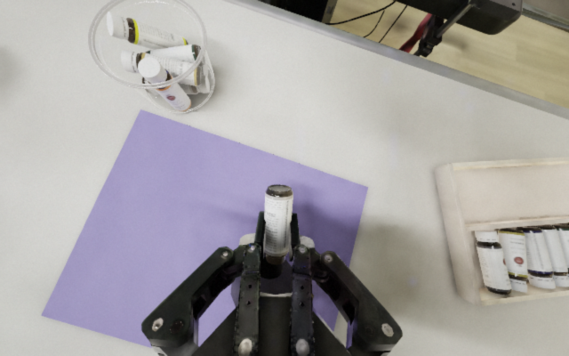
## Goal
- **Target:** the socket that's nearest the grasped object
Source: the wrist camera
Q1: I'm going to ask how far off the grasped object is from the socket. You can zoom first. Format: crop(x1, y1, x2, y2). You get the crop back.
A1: crop(200, 170, 340, 310)
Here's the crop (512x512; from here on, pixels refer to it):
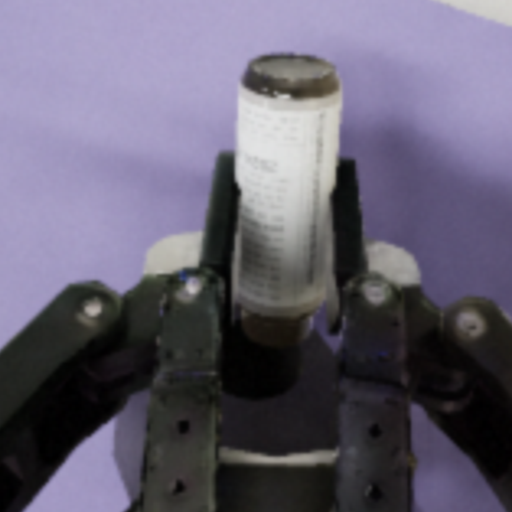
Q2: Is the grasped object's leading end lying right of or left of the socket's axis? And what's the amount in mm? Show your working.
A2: Leading end at (277, 323), socket at (251, 356)
Gap along the axis ≈ 11.7 mm
Pushed straight in, it lands at (270, 358)
Its miss has a component of 19.4 px right
Scale that way ≈ 3.79 px/mm
Offset = 19.4 / 3.79 = 5.1 mm
Final answer: Right, 5.1 mm
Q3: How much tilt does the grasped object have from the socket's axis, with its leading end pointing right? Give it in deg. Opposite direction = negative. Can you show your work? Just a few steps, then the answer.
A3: Leading end at (277, 323)
50 mm back along its center line: (287, 144)
If it were straight, that would be at (308, 152)
The difference has a component of 22.0 px left
At about 4.19 px/mm, that's 22.0 / 4.19 = 5.3 mm
Its rear end leans asin(5.3 / 50) = 6° that way, so its leading end points right
Final answer: +6
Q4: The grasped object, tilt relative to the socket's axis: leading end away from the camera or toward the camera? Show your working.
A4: Leading end at (277, 323)
50 mm back along its center line: (287, 144)
If it were straight, that would be at (308, 152)
The difference has a component of 5.4 px away from the camera
At about 1.98 px/mm, that's 5.4 / 1.98 = 2.7 mm
Its rear end leans asin(2.7 / 50) = 3° that way, so its leading end points toward the camera
Final answer: Toward
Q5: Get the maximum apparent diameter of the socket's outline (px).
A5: 106 px
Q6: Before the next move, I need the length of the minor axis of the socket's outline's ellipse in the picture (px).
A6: 80 px
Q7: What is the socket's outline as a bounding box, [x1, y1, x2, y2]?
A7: [198, 318, 303, 399]
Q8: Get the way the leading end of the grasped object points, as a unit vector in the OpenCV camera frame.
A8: [-0.06, 0.97, 0.25]
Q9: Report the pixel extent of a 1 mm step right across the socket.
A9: 3.8
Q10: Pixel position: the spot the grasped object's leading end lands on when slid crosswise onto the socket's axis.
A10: (257, 320)
